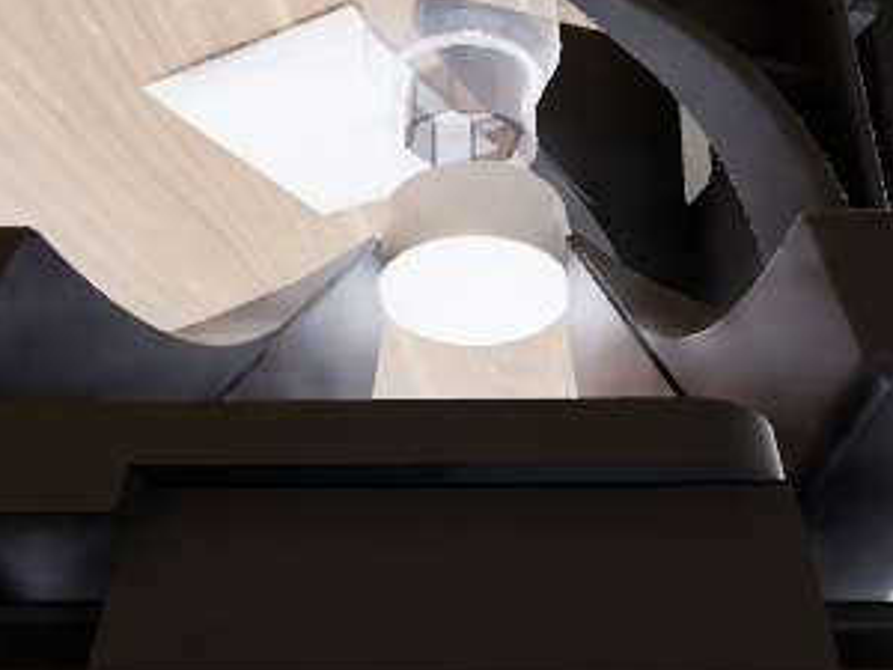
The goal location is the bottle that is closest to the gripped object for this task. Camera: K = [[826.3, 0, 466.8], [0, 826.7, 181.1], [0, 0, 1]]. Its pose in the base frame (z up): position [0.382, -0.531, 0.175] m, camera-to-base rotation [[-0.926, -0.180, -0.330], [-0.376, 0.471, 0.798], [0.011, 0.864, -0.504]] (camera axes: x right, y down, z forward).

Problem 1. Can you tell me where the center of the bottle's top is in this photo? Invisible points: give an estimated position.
(462, 141)

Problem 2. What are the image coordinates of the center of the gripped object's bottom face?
(474, 221)

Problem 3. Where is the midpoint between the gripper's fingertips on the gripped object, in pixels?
(468, 251)

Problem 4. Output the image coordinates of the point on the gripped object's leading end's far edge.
(474, 274)

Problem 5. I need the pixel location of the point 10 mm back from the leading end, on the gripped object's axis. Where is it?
(474, 261)

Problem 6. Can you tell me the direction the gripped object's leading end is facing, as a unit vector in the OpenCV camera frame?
[0.01, -0.75, 0.66]

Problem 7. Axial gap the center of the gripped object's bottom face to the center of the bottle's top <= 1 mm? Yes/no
no

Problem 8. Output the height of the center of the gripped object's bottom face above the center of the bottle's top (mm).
21.2

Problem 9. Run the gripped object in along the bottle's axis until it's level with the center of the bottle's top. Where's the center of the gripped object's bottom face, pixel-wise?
(473, 133)

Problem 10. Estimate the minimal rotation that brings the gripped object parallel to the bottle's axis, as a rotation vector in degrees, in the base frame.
[-10, -5, 0]

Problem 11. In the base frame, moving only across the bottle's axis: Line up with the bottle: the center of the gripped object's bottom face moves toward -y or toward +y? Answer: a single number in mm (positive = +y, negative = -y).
3.5

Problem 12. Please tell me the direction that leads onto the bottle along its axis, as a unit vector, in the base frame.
[0.00, 0.00, -1.00]

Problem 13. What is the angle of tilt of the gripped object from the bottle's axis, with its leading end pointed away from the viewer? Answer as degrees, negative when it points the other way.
11.2

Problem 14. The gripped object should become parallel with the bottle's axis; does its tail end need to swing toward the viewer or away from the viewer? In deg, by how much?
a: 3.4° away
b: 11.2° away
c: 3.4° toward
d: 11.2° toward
b

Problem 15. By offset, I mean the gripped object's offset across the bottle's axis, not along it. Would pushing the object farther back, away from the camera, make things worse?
No

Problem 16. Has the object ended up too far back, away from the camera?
No
